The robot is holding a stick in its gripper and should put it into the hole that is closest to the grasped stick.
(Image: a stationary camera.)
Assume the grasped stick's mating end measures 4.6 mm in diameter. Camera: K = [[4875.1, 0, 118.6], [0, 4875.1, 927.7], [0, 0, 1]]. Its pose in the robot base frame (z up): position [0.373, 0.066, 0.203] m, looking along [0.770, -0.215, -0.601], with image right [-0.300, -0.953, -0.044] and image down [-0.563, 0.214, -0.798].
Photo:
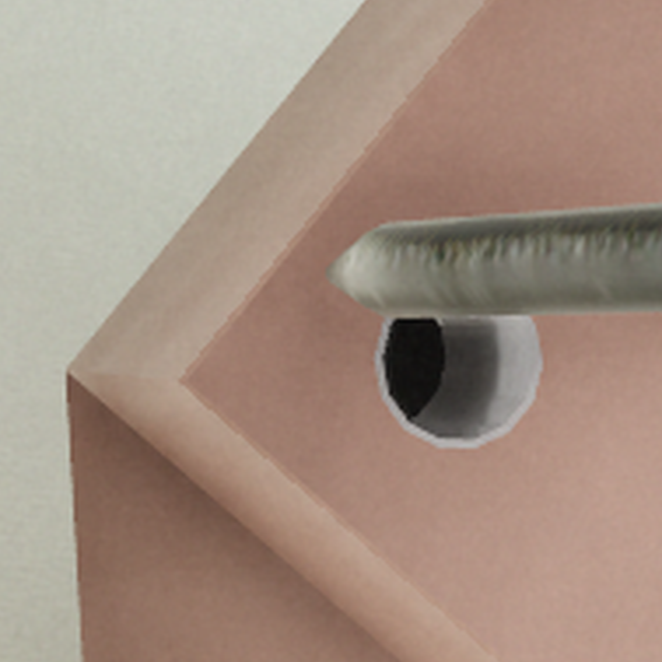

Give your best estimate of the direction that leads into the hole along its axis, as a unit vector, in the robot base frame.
[0.89, 0.00, -0.46]

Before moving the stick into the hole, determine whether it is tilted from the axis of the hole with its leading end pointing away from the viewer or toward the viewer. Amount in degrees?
3° toward

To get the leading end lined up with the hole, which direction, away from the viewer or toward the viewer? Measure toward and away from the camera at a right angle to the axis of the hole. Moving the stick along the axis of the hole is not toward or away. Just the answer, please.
Away

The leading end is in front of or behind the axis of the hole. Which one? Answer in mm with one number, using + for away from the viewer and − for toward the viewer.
-8

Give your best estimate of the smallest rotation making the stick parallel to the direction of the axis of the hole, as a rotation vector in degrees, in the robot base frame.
[-1, -1, -3]

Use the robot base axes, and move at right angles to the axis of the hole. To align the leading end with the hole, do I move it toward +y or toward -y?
-y

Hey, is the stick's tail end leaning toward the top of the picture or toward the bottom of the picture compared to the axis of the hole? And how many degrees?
1° up

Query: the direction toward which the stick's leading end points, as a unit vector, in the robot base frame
[0.88, 0.06, -0.47]

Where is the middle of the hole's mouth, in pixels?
(458, 361)

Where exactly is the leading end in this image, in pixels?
(334, 273)

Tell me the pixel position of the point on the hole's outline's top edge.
(463, 280)

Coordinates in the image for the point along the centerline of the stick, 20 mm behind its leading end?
(482, 266)

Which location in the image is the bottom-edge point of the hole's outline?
(454, 441)

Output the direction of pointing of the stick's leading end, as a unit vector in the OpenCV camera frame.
[-0.30, -0.11, 0.95]

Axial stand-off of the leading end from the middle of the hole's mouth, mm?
2 mm

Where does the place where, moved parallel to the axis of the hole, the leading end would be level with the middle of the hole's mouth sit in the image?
(320, 273)

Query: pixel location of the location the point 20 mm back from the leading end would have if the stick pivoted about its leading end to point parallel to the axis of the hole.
(460, 275)

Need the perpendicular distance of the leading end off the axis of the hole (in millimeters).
9
